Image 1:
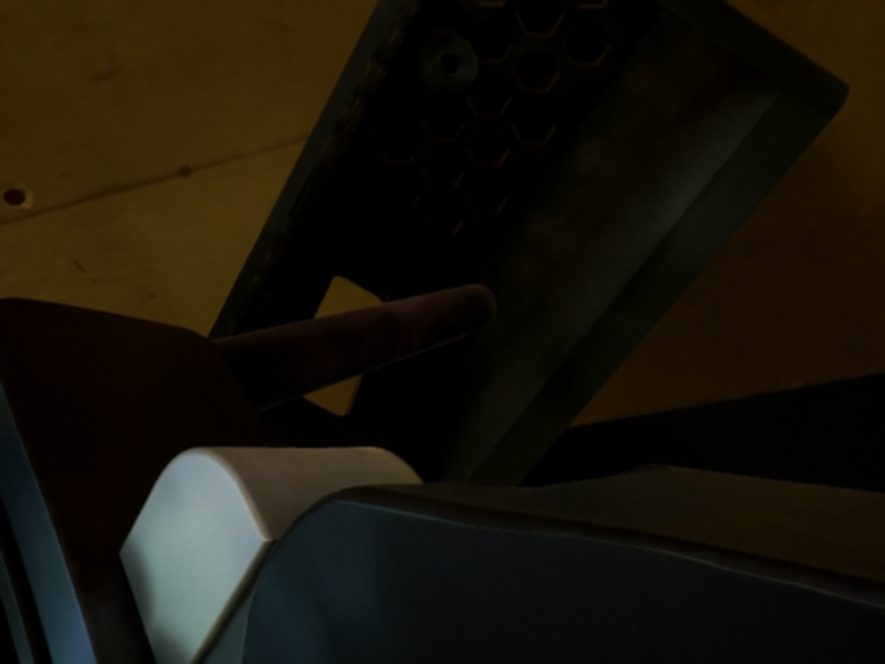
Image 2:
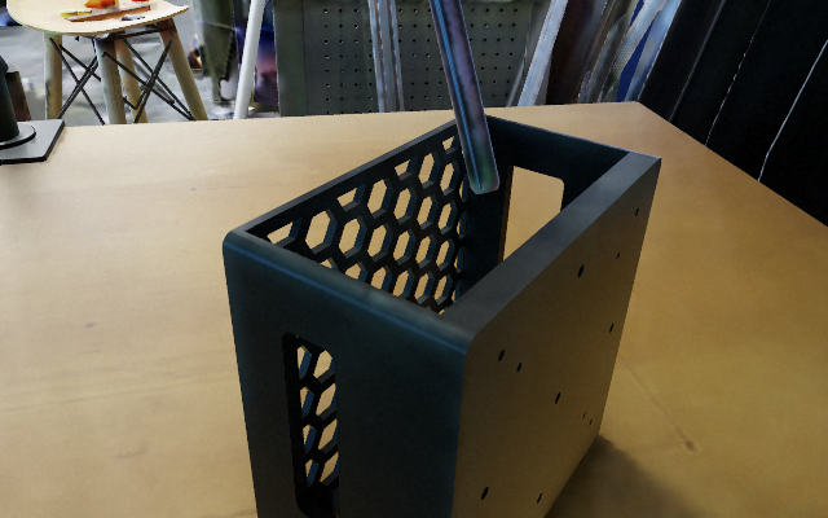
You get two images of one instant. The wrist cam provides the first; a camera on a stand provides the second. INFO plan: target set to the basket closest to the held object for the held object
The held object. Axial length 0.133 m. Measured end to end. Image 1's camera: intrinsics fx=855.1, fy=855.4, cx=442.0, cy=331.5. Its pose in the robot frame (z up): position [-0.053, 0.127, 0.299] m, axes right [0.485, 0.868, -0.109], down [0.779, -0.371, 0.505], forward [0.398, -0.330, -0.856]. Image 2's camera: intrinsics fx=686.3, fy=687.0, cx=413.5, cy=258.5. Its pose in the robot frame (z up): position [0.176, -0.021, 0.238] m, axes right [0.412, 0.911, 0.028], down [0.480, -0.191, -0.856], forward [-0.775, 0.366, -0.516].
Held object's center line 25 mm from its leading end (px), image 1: (430, 321)
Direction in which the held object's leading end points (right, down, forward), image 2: [0.23, 0.96, 0.14]
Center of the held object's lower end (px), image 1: (479, 306)
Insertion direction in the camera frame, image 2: [-0.03, 0.86, 0.52]
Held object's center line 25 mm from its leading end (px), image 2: (468, 109)
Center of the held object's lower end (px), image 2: (486, 191)
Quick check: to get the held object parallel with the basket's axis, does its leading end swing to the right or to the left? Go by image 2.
Left
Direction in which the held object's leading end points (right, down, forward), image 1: [0.38, -0.13, 0.92]
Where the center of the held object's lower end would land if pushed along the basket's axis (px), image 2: (486, 198)
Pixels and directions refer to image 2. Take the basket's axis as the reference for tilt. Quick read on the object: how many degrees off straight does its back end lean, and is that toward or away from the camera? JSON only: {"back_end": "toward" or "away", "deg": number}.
{"back_end": "away", "deg": 21}
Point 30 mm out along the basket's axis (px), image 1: (425, 346)
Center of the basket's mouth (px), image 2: (462, 186)
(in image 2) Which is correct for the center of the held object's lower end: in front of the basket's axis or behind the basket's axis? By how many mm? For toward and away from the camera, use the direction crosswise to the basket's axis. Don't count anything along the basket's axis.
7.1 mm in front
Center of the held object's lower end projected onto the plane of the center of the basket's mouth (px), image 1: (480, 301)
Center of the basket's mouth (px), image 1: (444, 267)
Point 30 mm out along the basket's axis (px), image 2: (469, 92)
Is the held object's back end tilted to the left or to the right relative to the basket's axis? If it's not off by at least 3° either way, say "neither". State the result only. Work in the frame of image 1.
Left
